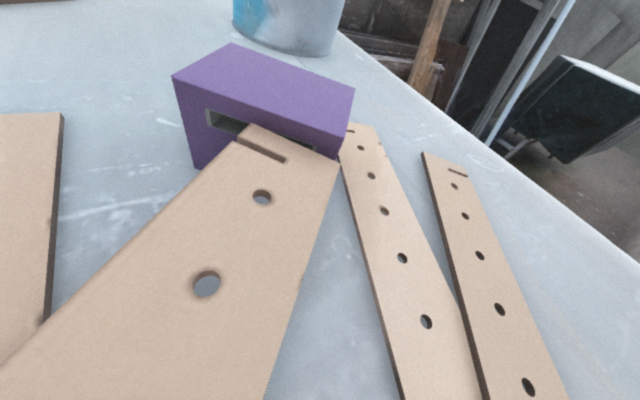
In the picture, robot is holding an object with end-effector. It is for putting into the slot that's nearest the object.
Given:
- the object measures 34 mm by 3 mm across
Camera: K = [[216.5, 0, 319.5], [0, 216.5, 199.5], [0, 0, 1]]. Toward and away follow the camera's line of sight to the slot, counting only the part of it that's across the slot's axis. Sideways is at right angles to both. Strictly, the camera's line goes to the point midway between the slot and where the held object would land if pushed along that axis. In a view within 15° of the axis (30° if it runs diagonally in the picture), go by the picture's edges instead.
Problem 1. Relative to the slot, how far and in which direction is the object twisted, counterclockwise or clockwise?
It's twisted 4° clockwise.
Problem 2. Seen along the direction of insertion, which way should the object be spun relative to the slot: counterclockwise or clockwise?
It should be spun counterclockwise.
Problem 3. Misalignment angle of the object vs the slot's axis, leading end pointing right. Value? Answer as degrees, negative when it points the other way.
4
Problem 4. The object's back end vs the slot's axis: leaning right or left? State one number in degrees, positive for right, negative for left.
-4
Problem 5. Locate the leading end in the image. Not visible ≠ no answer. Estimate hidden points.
(295, 146)
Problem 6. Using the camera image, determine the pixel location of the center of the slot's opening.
(261, 135)
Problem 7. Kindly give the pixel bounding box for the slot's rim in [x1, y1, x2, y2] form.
[209, 109, 313, 159]
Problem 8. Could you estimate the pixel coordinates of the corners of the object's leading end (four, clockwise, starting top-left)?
(251, 122), (340, 163), (337, 169), (250, 129)
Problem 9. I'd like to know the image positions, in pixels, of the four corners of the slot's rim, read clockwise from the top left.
(209, 109), (313, 145), (309, 159), (211, 126)
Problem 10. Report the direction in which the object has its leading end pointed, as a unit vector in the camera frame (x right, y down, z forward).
[0.26, -0.69, 0.67]
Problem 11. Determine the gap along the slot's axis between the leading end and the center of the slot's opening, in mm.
1.4 mm
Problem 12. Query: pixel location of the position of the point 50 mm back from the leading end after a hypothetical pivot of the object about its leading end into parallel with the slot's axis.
(230, 287)
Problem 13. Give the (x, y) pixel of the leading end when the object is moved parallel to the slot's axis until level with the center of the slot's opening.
(296, 144)
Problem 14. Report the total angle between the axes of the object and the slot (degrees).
4 degrees
